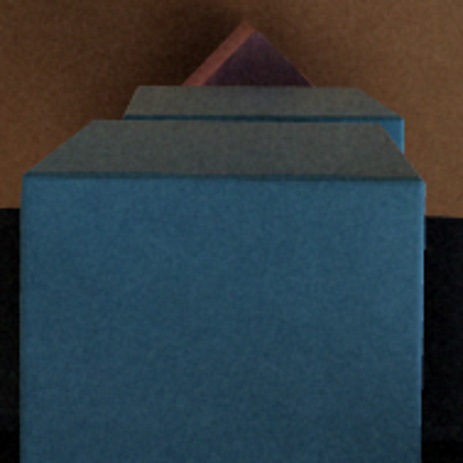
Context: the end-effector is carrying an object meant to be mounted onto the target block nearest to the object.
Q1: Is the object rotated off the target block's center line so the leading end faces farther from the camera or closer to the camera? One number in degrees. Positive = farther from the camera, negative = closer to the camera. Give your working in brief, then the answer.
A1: If it were straight, the object would be seen about 16° from end-on
It's seen about 16° from end-on
Its back end leans 16 - 16 = 0°
So: 0
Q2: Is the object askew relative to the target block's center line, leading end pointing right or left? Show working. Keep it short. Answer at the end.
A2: Leading end at (235, 264)
30 mm back along its center line: (220, 375)
If it were straight, that would be at (252, 376)
The difference has a component of 31.8 px left
At about 13.53 px/mm, that's 31.8 / 13.53 = 2.4 mm
Its back end leans asin(2.4 / 30) = 5° that way, so its leading end points right
So: Right
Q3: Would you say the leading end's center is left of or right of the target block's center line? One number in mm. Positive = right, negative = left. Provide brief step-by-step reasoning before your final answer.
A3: Leading end at (235, 264), target block at (263, 256)
Gap along the axis ≈ 2.6 mm
Pushed straight on, it lands at (234, 258)
Its miss has a component of 28.5 px left
Scale that way ≈ 9.45 px/mm
Offset = 28.5 / 9.45 = 3.0 mm
So: -3.0
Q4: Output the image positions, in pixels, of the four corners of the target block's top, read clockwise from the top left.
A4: (120, 114), (406, 114), (401, 395), (118, 399)
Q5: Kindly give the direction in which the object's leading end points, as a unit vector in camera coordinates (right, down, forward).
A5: [0.01, -0.04, 1.00]
